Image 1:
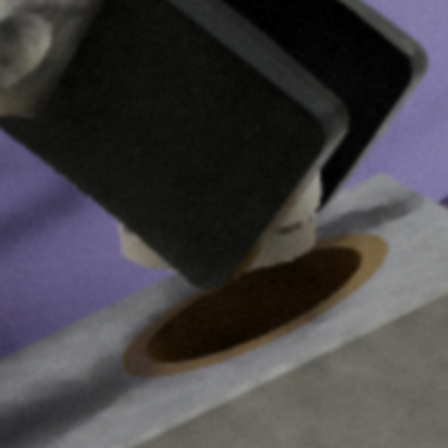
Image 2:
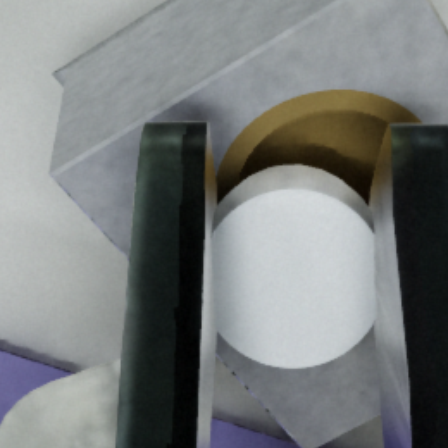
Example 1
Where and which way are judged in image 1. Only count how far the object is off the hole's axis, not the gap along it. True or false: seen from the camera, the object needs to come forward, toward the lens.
True
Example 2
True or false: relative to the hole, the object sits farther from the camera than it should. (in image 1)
True
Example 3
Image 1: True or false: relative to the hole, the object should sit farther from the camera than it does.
False
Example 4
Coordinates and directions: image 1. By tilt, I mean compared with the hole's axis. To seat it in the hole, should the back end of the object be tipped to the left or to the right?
left
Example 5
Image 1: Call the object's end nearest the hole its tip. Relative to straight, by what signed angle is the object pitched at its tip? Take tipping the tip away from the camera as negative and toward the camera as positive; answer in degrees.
-3°
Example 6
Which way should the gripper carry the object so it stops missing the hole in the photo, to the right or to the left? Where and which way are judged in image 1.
It should carry it to the right.
